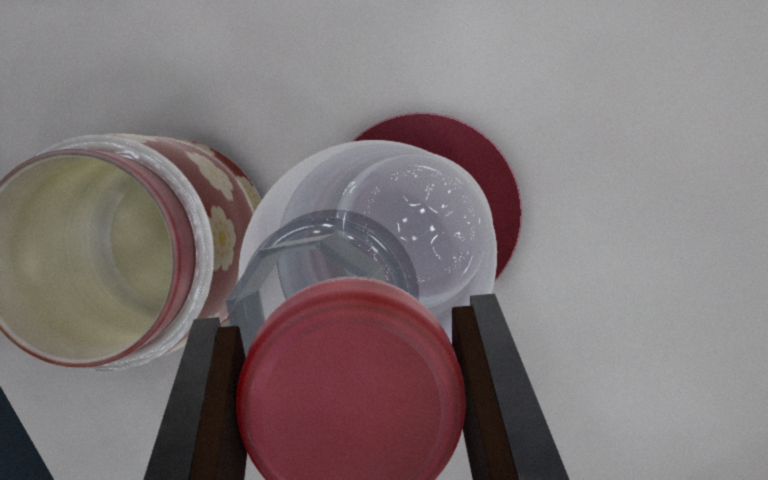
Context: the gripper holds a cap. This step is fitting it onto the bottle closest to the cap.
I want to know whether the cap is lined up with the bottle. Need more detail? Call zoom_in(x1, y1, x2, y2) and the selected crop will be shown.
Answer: zoom_in(150, 50, 580, 480)
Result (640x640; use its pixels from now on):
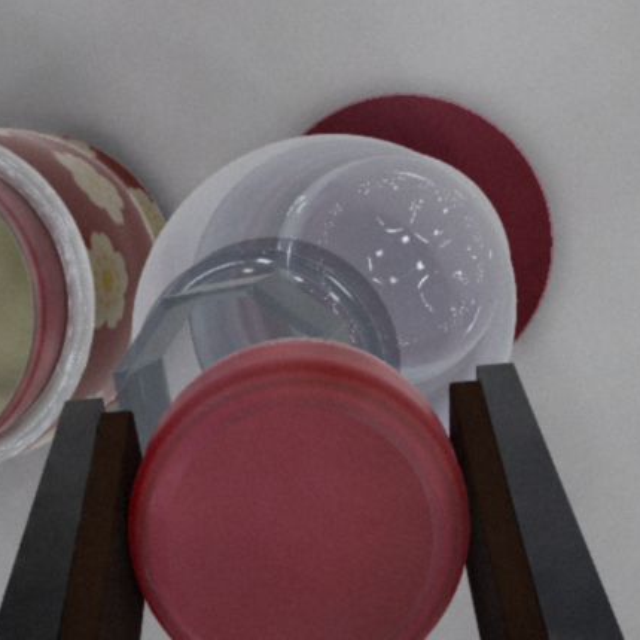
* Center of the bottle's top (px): (227,402)
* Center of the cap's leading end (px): (300,485)
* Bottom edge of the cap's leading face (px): (300,631)
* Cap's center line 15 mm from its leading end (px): (299,528)
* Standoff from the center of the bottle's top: 6.1 mm
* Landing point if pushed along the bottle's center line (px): (310,471)
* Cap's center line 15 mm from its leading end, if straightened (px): (271,528)
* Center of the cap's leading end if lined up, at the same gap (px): (214,413)
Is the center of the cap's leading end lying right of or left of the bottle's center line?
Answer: Right
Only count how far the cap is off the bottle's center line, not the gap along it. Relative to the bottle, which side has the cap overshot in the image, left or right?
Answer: Right
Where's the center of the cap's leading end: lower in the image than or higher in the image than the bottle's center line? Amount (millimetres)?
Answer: Lower, 7.5 mm
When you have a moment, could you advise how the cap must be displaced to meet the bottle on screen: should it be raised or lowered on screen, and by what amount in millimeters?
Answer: Raised, 7.5 mm
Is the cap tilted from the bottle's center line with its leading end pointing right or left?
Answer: Left
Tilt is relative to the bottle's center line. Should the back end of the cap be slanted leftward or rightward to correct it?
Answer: It should be slanted leftward.
